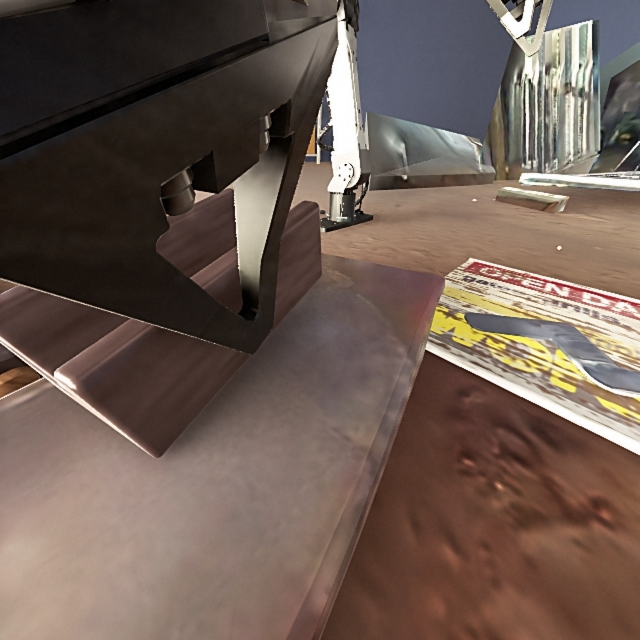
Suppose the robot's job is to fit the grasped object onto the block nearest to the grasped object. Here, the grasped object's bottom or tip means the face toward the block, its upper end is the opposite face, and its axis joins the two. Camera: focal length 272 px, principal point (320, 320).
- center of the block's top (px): (280, 327)
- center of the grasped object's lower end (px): (217, 323)
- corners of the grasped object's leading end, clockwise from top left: (61, 391), (244, 255), (322, 277), (160, 462)
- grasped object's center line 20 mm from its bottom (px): (201, 285)
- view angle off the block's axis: 56°
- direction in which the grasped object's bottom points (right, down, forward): [0.04, 0.72, 0.69]
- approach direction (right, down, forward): [-0.03, 0.84, 0.53]
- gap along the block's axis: 11.5 mm
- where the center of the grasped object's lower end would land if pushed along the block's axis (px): (221, 344)
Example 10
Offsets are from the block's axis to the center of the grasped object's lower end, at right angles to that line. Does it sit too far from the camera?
No.
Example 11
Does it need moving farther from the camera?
Yes.
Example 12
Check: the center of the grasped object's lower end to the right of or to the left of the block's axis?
left
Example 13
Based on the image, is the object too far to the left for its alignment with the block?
Yes
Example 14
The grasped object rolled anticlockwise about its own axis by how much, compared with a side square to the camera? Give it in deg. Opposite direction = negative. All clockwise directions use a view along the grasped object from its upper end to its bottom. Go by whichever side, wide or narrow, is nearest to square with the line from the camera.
+33
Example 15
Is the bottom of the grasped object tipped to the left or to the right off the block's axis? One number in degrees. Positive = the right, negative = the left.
+7
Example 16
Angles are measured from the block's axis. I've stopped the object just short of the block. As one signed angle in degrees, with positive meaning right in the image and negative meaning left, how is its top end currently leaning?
-7°
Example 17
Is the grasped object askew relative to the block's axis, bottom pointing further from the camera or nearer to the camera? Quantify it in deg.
10° further
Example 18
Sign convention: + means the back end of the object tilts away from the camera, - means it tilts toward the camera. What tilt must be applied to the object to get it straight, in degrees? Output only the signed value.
+10
